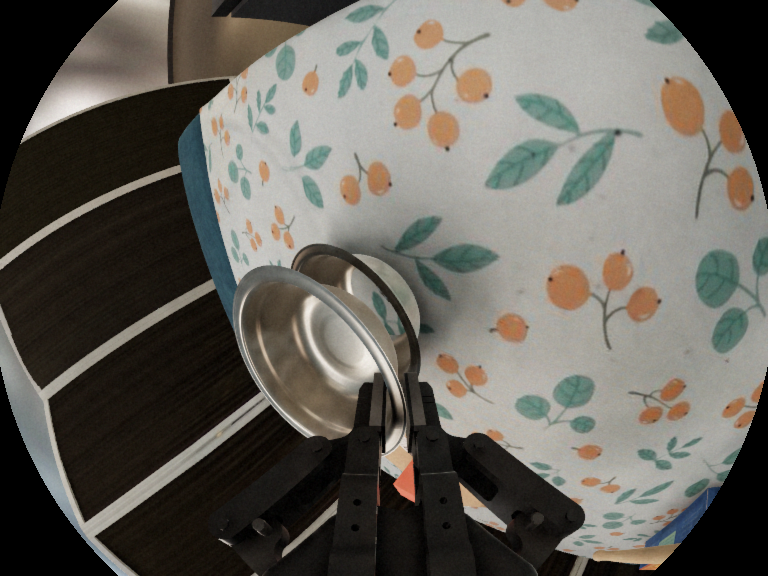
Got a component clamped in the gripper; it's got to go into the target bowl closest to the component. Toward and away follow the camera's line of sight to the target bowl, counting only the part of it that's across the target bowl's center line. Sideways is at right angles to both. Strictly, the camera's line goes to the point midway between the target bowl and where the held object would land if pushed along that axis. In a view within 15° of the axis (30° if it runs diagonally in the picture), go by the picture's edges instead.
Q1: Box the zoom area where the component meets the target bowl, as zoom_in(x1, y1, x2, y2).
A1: zoom_in(240, 200, 500, 460)
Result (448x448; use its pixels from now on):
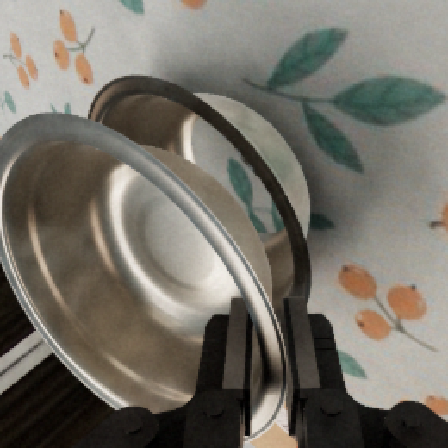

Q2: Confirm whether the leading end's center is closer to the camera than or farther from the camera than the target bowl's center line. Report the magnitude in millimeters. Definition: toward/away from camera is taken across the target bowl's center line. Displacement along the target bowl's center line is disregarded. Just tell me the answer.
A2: 13.2 mm closer

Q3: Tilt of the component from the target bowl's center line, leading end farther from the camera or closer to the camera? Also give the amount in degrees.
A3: 13 degrees farther
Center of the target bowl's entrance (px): (180, 219)
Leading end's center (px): (180, 244)
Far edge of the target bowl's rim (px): (139, 254)
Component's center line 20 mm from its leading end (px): (149, 270)
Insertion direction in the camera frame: [0.60, -0.44, 0.66]
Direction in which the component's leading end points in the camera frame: [0.47, -0.33, 0.82]
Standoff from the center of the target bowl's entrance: 14.4 mm
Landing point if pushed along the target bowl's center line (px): (204, 224)
